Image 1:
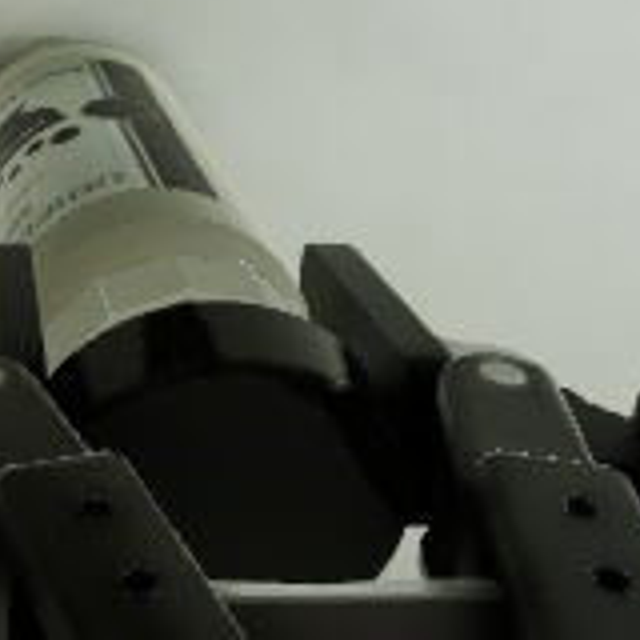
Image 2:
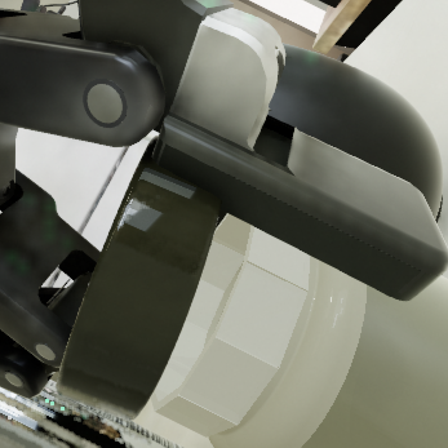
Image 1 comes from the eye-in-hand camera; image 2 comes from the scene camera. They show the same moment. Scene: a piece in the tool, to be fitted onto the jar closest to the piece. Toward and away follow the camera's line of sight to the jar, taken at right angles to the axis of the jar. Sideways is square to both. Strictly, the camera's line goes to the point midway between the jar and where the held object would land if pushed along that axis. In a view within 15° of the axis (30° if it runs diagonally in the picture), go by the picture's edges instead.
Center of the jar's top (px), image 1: (186,421)
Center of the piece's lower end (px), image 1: (200,447)
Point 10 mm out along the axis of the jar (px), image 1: (208,474)
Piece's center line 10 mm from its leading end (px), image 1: (217,509)
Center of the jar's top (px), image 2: (198,295)
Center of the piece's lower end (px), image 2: (173,281)
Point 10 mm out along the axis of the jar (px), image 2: (147,269)
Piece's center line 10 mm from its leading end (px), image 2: (118,260)
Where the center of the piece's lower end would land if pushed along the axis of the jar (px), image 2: (199,294)
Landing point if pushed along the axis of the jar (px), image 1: (189,421)
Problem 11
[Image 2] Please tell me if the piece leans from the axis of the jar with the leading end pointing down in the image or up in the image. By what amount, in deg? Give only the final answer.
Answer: 6° up
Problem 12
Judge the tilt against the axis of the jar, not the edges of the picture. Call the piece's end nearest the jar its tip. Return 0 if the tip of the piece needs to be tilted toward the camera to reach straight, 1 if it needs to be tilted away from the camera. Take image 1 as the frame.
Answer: 1
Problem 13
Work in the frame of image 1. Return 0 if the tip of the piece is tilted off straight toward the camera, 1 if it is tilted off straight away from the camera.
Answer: 0
